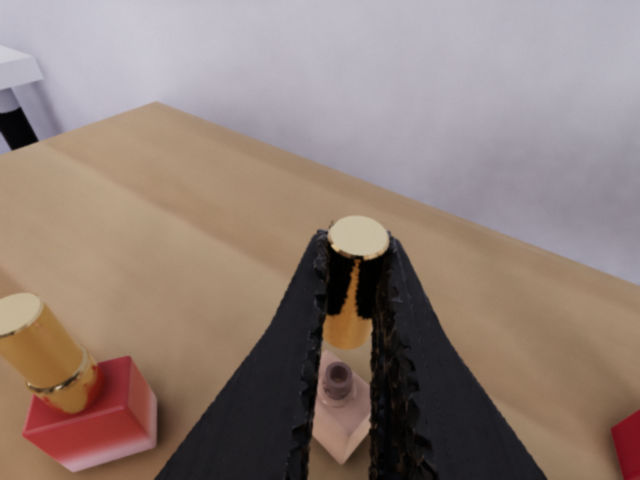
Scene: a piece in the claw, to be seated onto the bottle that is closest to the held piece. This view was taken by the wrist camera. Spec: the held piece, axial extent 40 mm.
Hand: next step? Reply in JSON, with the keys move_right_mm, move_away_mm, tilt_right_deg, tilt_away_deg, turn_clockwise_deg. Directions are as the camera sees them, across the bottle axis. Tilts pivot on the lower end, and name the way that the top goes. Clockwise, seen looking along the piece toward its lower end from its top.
{"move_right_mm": 0.2, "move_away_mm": -0.8, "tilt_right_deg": 0, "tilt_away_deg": 4, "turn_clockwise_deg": 0}
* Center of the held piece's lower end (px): [345, 325]
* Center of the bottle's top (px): [338, 374]
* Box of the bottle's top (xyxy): [324, 361, 352, 388]
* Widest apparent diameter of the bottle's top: 29 px
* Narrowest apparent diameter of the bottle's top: 26 px
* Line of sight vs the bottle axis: 28°
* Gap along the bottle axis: 29.1 mm
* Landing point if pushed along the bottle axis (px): [338, 372]
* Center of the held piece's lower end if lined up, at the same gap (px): [345, 327]
